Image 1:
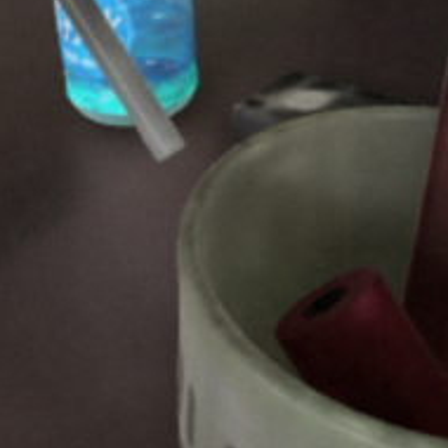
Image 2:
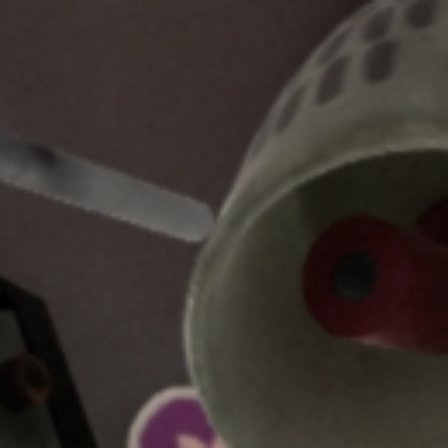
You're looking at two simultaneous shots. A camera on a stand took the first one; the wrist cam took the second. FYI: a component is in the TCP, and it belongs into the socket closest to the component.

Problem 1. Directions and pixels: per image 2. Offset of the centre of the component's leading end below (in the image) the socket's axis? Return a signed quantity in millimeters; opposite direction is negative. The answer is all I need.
0
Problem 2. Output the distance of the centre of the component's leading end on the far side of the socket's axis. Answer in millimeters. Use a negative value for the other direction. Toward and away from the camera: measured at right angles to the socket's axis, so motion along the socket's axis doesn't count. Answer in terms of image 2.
10
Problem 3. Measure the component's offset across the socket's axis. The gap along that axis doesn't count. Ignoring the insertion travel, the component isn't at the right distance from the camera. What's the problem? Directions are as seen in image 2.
It's too far from the camera.
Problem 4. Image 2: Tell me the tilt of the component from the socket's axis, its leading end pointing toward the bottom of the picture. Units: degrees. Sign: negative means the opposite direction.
0.3
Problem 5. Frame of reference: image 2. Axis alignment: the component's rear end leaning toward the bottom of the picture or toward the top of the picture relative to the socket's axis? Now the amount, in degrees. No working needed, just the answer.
0.3° up
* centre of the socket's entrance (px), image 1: (325, 301)
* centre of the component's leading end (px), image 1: (172, 154)
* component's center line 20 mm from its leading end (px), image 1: (119, 68)
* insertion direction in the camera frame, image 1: [0.54, 0.84, -0.05]
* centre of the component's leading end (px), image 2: (199, 223)
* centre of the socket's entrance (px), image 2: (354, 276)
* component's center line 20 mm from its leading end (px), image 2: (125, 198)
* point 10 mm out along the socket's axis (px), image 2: (331, 268)
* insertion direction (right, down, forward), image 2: [0.69, 0.28, 0.67]
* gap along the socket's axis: 40 mm
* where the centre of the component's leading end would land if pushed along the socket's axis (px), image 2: (314, 261)
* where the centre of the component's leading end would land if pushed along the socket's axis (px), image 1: (284, 329)
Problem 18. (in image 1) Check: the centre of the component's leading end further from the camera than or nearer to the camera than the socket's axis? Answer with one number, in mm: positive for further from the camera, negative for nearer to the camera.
0
